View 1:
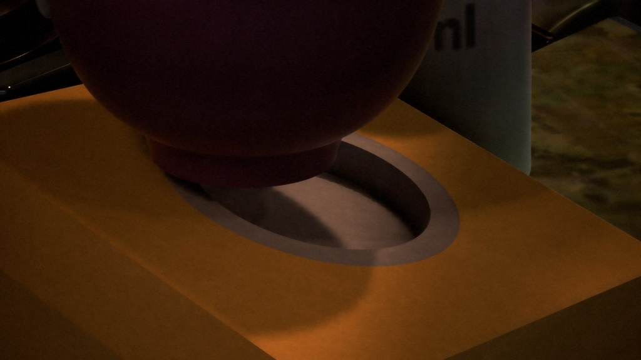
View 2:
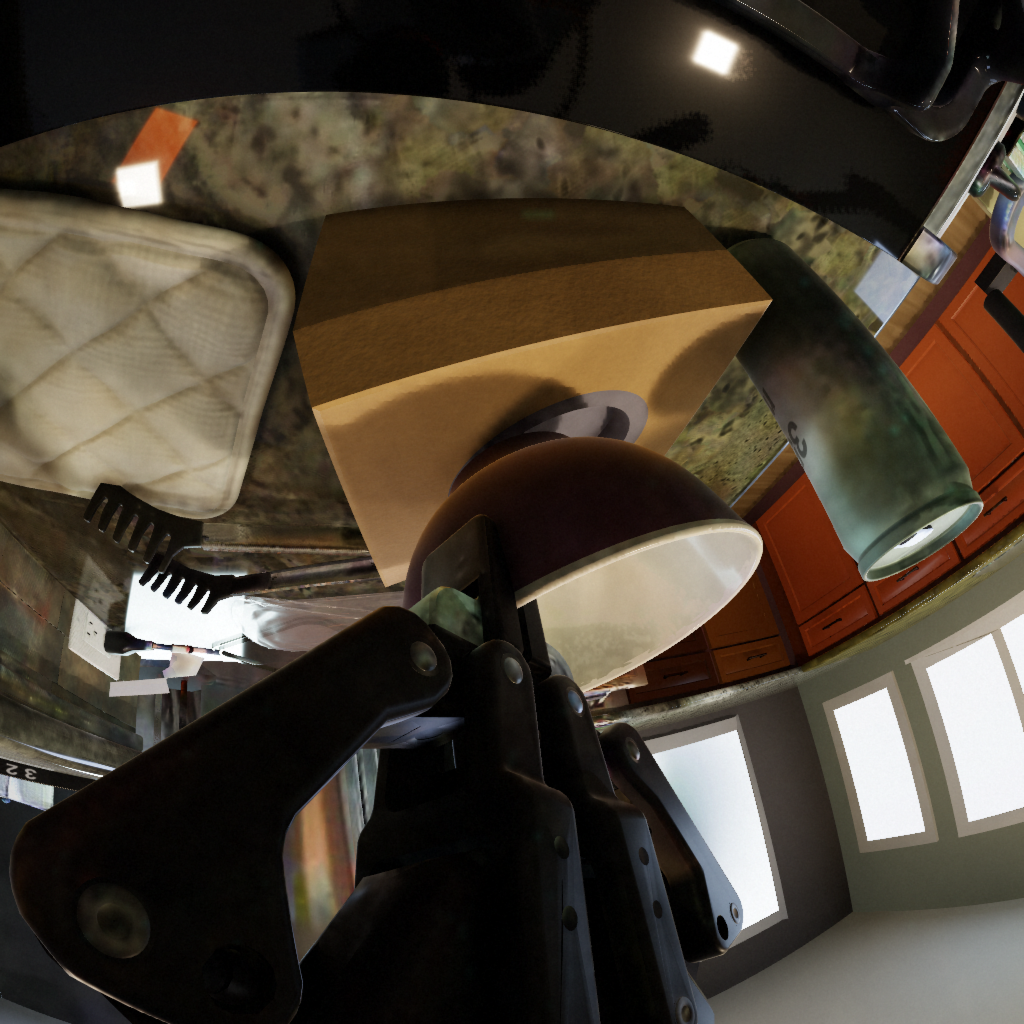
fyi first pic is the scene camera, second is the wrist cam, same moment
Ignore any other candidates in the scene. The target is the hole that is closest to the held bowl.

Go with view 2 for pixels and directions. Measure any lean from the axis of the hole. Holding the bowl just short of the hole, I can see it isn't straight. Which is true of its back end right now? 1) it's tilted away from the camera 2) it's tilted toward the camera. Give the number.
2
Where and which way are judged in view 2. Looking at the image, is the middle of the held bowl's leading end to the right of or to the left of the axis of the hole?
left
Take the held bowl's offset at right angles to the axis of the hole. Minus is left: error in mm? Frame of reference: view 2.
-15 mm
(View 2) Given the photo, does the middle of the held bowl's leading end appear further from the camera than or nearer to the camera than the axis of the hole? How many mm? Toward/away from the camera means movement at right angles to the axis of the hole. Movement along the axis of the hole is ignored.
nearer, 17 mm
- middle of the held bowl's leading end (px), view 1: (243, 153)
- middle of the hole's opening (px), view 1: (311, 185)
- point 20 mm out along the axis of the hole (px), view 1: (328, 122)
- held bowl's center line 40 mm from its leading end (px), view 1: (245, 14)
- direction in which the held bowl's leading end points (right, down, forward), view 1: [-0.03, 0.93, 0.37]
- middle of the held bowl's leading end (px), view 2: (518, 484)
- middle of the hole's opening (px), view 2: (552, 462)
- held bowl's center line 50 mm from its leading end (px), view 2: (576, 605)
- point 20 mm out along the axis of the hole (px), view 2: (575, 505)
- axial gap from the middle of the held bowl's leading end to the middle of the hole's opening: 9 mm
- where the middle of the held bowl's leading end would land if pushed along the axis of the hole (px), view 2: (508, 464)
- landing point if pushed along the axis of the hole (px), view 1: (236, 180)
